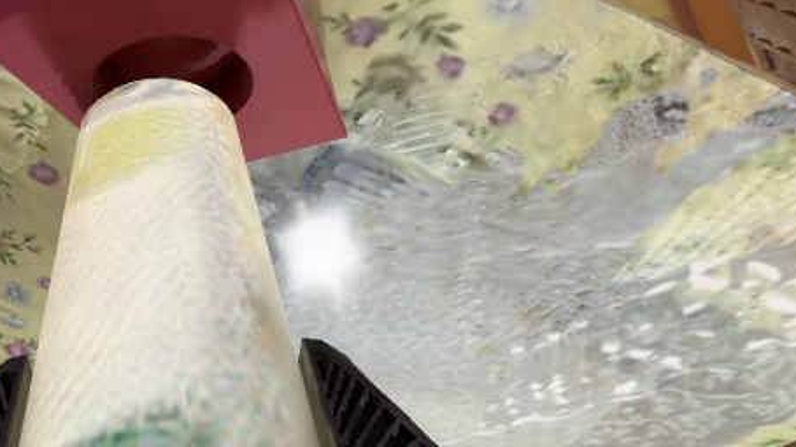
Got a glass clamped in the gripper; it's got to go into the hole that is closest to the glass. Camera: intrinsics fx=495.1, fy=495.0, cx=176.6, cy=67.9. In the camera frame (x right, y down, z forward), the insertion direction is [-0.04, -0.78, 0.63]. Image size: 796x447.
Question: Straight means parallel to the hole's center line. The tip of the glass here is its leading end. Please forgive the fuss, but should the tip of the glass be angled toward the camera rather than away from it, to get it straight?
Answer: Yes
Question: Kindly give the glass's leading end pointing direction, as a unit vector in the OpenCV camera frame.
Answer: [-0.05, -0.65, 0.76]
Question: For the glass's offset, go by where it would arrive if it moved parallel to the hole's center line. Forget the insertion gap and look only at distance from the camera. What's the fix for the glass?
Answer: Move it toward the camera.
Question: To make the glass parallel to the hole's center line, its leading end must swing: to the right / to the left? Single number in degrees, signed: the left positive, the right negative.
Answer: -0.8
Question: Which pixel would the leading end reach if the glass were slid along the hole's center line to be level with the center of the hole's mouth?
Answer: [157, 110]
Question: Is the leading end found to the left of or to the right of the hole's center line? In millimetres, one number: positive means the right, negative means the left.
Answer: -5.4
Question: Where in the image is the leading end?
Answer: [158, 131]
